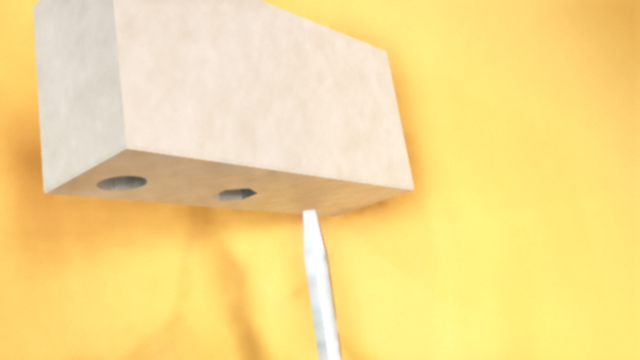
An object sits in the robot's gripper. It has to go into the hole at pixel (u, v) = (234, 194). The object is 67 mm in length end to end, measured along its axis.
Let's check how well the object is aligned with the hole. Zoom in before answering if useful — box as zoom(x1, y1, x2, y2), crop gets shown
zoom(120, 30, 450, 360)
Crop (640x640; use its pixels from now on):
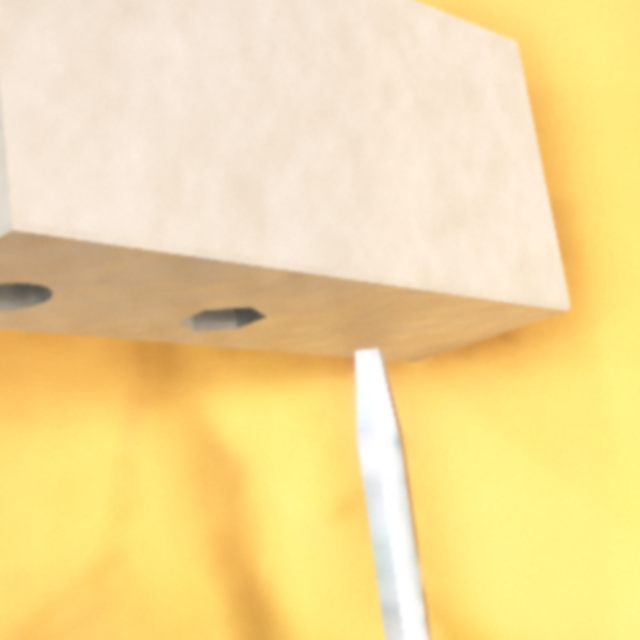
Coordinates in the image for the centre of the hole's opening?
(222, 319)
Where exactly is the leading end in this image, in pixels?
(367, 349)
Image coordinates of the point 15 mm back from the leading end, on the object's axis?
(391, 514)
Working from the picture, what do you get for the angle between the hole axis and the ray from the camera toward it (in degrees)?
75.4
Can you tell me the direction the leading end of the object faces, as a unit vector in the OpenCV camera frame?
[-0.14, -0.99, 0.05]
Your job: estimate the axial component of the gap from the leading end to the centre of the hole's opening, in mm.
6
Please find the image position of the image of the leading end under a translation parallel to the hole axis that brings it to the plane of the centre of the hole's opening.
(357, 288)
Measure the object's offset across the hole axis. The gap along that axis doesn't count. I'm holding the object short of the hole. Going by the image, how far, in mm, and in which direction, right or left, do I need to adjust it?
13 mm, left
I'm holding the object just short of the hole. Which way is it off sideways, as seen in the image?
Right.
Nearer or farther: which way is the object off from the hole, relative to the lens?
Nearer
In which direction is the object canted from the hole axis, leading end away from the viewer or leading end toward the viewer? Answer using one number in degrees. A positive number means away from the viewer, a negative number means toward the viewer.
-11.9
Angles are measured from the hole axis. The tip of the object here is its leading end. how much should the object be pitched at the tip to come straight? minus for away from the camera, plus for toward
-11.9°
